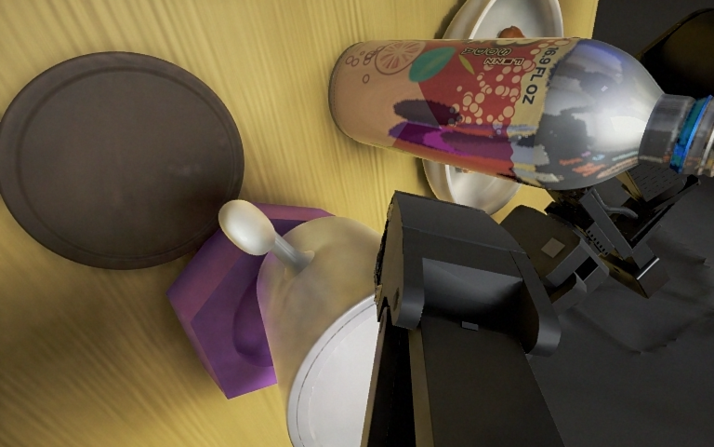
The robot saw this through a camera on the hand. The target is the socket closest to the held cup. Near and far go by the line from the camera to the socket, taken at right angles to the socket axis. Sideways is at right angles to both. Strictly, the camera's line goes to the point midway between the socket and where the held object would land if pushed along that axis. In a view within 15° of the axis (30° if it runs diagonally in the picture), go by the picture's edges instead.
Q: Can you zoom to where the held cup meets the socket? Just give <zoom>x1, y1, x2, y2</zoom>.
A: <zoom>180, 107, 520, 447</zoom>
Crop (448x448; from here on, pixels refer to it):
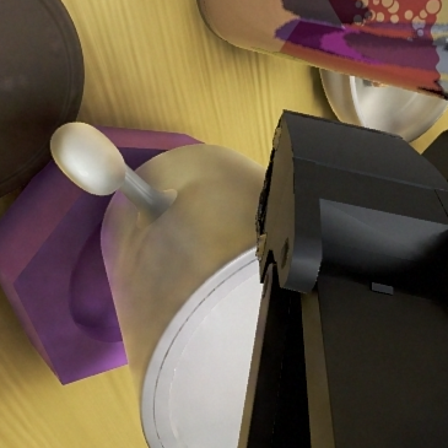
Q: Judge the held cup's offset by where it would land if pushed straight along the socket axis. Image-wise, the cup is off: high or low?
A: High
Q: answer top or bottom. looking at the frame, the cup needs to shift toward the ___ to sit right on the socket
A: bottom
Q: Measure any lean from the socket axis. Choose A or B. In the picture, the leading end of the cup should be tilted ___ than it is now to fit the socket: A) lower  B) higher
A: A
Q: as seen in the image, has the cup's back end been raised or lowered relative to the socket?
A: it's been lowered.
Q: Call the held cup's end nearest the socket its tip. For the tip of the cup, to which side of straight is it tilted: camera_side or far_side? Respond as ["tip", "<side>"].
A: ["tip", "far_side"]
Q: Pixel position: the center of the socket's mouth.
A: (150, 263)
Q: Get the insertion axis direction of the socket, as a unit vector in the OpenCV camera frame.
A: [-0.69, -0.32, 0.65]
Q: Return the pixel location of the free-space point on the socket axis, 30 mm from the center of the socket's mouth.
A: (191, 296)
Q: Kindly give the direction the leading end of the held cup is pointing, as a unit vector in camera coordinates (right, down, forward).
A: [-0.39, -0.32, 0.87]
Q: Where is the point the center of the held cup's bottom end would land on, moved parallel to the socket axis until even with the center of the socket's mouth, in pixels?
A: (170, 211)
